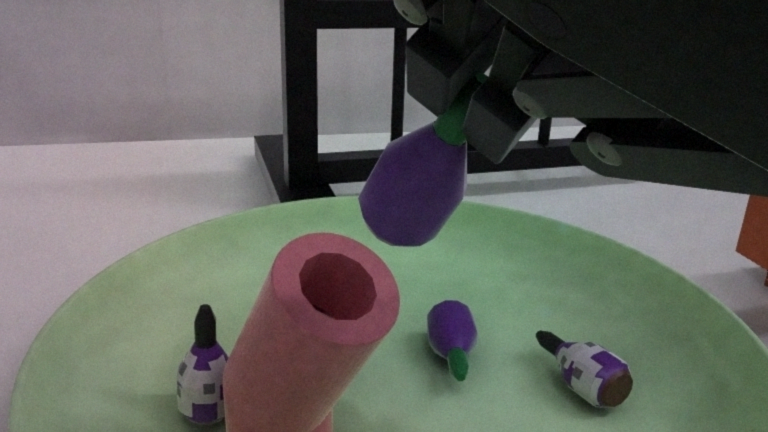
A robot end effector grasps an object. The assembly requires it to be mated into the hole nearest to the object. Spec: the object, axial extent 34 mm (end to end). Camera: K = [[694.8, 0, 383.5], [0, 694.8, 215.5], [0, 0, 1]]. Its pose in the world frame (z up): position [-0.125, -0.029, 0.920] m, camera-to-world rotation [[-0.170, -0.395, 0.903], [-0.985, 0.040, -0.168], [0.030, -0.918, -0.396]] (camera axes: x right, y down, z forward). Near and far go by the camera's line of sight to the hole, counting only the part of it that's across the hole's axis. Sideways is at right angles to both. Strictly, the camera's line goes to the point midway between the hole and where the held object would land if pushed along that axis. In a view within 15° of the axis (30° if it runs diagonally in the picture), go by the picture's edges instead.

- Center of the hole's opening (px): (338, 285)
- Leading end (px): (391, 223)
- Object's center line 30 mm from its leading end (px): (471, 99)
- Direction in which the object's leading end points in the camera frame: [-0.39, 0.62, 0.68]
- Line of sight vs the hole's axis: 41°
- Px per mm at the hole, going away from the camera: 3.6
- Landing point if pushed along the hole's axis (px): (338, 308)
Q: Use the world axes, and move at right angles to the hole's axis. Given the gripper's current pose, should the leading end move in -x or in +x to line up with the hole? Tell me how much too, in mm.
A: +x, 5.3 mm
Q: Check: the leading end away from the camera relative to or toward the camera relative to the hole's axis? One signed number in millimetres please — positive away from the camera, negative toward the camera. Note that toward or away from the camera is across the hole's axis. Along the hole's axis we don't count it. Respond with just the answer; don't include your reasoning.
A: -5.2
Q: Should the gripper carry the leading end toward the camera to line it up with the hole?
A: No
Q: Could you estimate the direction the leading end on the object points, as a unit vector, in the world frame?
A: [0.43, 0.29, -0.85]
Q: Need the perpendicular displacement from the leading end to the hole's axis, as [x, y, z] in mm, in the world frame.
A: [5.3, -0.5, 2.4]
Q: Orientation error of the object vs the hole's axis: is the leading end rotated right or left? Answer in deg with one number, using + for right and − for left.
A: -1
